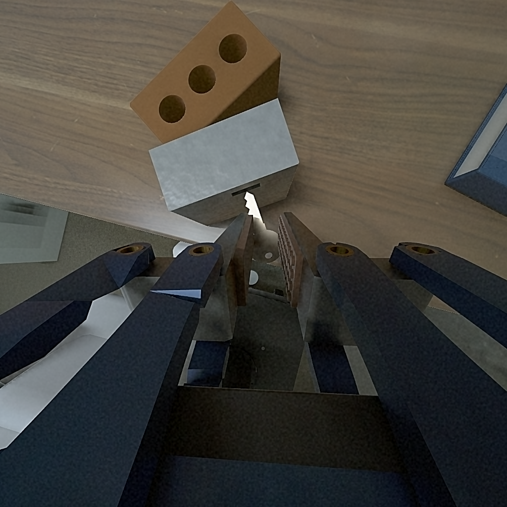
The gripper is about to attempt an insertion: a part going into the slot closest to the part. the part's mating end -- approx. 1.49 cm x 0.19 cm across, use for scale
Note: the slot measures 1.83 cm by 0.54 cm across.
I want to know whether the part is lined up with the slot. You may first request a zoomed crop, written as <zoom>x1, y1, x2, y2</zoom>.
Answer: <zoom>180, 160, 320, 300</zoom>
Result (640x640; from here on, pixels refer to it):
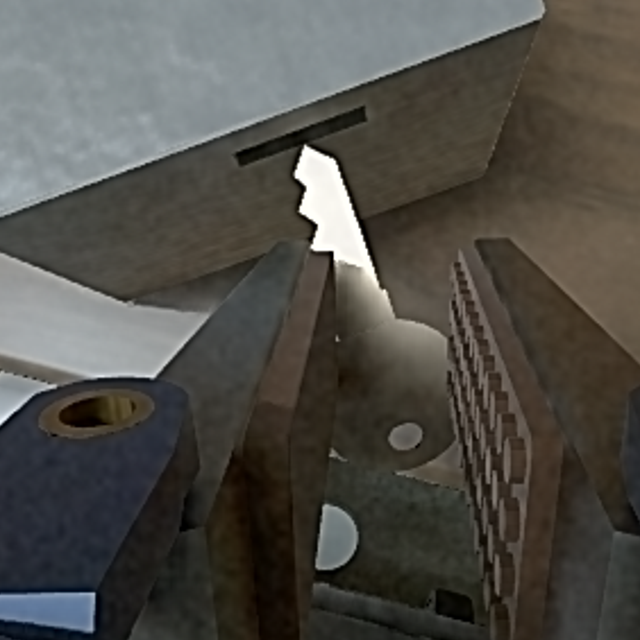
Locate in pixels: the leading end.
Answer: (307, 147)
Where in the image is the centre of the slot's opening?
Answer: (300, 137)
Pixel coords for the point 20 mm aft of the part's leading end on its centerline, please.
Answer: (355, 292)
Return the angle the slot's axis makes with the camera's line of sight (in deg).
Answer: 69.4°
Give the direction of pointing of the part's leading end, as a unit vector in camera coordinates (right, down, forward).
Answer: [-0.32, -0.94, -0.13]
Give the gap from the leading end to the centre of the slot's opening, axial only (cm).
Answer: 0.16 cm
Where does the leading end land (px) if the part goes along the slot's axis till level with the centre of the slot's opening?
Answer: (303, 136)
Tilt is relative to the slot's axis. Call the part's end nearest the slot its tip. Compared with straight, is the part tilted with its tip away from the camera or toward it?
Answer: It's tilted with its tip toward the camera.
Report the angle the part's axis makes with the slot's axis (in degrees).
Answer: 7.6°
